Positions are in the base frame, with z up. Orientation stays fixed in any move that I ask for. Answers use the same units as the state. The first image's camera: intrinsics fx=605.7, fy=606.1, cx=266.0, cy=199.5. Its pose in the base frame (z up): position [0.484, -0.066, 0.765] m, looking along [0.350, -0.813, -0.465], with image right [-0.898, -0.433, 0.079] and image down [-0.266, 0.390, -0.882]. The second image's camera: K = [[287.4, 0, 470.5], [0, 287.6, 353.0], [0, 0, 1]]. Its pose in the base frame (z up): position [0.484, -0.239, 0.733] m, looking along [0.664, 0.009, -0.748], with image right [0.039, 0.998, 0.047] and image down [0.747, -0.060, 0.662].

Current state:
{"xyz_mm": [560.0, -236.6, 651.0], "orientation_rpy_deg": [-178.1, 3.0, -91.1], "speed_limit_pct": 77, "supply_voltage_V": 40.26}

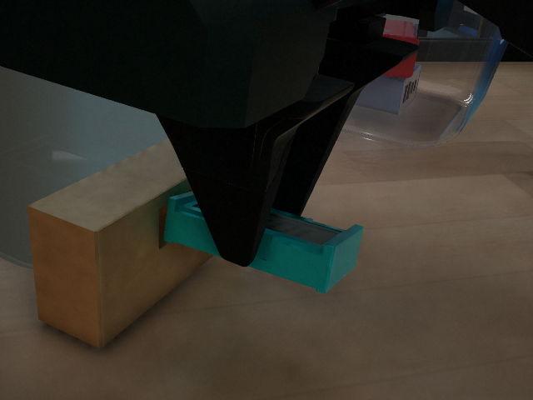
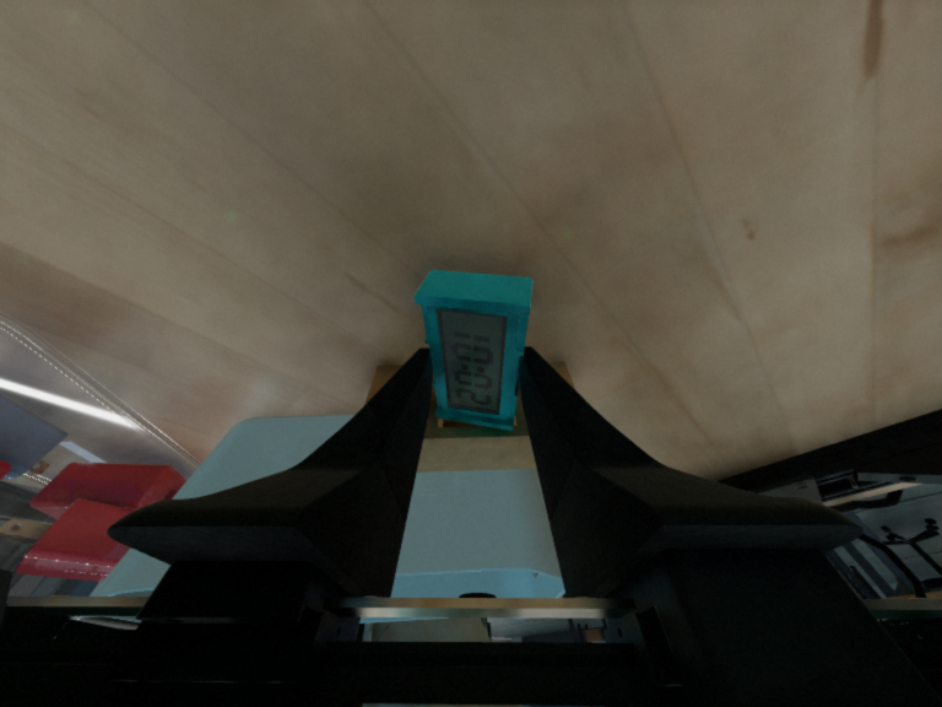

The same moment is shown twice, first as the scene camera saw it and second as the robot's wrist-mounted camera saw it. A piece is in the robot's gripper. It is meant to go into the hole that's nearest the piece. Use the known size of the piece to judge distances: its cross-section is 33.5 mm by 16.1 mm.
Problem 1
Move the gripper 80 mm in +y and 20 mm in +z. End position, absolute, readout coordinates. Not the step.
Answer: [560.0, -156.6, 671.0]
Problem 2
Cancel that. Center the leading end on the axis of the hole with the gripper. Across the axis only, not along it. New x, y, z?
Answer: [560.0, -236.7, 650.1]
